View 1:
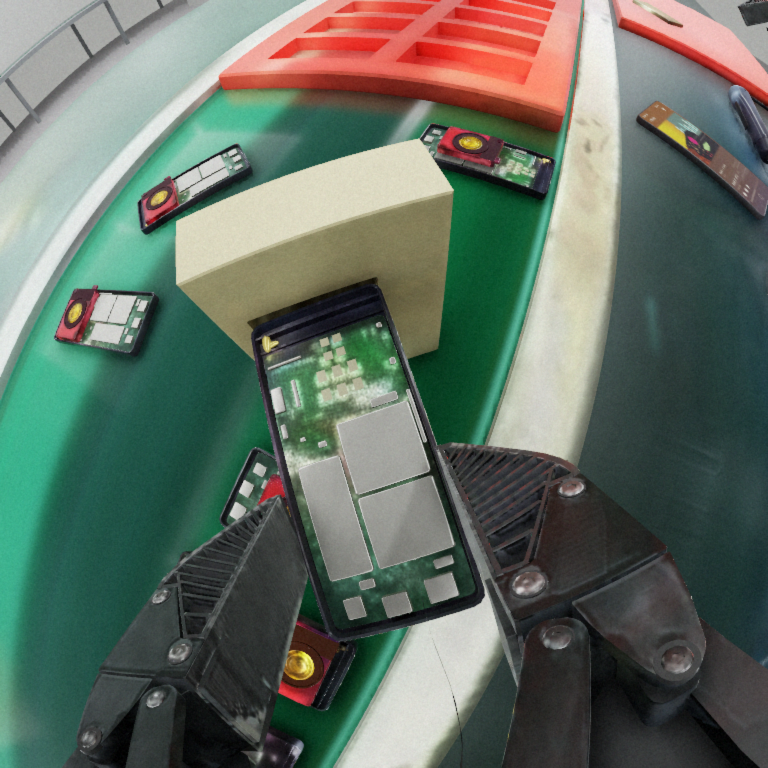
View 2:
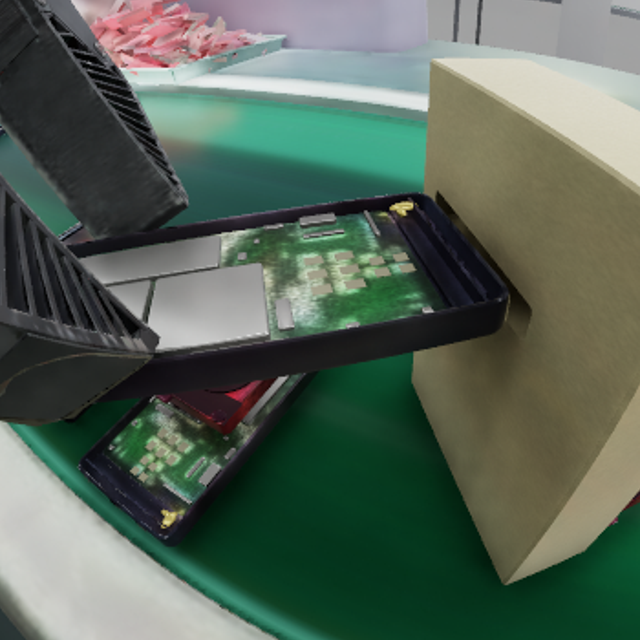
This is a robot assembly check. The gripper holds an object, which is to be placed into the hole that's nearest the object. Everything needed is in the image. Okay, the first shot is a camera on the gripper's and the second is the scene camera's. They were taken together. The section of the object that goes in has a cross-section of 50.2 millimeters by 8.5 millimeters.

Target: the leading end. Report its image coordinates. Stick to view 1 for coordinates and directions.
[314, 308]

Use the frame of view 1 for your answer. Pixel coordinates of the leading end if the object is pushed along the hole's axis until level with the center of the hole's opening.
[312, 301]

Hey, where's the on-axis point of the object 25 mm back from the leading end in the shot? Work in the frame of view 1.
[331, 369]

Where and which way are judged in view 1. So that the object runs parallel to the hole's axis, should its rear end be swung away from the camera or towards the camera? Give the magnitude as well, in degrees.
0.4 degrees towards

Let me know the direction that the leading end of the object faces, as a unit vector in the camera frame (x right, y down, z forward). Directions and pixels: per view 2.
[0.95, -0.15, 0.26]

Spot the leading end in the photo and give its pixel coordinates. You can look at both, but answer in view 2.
[463, 249]

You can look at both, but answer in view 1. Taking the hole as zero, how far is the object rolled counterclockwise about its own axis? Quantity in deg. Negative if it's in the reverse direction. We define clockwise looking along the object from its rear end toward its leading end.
3.2

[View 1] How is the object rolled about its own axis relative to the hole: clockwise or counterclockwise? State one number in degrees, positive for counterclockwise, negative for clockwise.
3.2

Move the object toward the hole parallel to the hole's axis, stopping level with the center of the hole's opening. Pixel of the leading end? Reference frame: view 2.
[476, 247]

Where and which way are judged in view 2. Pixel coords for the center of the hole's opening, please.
[474, 255]

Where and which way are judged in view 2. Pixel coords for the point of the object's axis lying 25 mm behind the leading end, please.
[354, 267]

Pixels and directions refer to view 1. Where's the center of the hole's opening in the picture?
[313, 304]

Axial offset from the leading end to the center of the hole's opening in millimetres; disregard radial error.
3.3 mm

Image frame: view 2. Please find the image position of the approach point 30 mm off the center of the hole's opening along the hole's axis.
[346, 276]

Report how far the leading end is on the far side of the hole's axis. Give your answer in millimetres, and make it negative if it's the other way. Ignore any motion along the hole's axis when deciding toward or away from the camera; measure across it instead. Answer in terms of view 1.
-2.3
